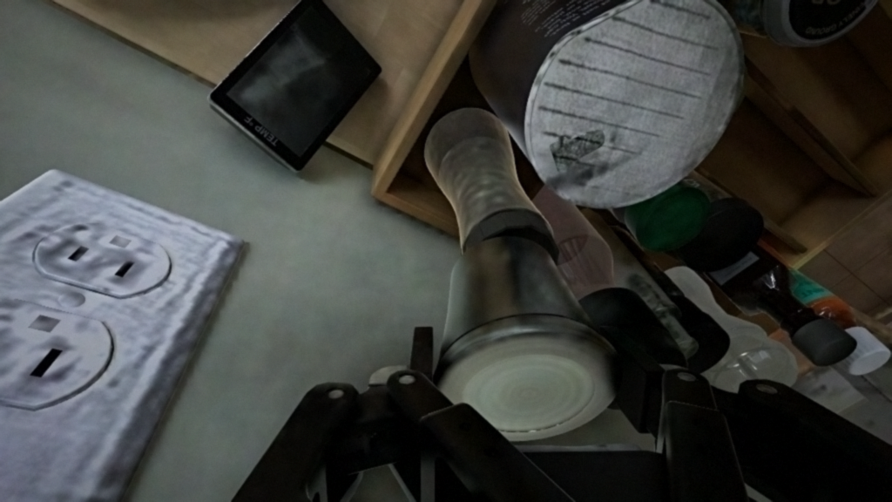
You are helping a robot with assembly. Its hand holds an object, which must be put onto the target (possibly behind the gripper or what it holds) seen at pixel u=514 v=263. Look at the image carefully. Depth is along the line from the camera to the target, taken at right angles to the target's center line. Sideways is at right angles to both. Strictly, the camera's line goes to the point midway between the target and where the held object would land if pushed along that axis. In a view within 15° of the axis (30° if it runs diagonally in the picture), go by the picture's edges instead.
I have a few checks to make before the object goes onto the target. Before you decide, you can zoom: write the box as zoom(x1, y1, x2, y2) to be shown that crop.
zoom(400, 180, 680, 460)
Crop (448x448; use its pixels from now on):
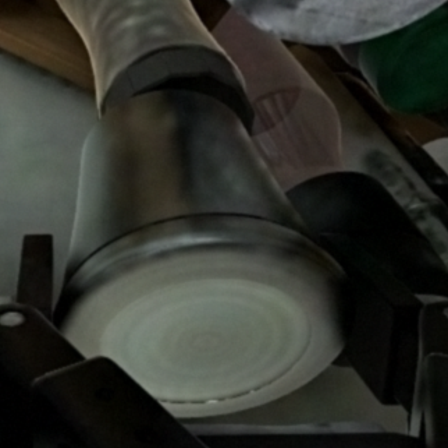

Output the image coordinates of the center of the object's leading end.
[164, 157]

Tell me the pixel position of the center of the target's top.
[182, 133]

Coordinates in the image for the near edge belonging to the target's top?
[162, 76]

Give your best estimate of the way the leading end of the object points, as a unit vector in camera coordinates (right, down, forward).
[-0.03, -0.60, 0.80]

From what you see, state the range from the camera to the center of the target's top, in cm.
19.8 cm

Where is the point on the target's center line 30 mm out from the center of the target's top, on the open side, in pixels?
[211, 202]

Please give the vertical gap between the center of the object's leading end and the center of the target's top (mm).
8.4 mm

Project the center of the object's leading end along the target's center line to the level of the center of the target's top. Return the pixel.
[157, 139]

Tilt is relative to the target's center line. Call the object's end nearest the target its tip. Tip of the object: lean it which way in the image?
Left

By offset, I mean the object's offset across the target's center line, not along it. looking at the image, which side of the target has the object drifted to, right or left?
left

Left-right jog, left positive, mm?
-7.5 mm
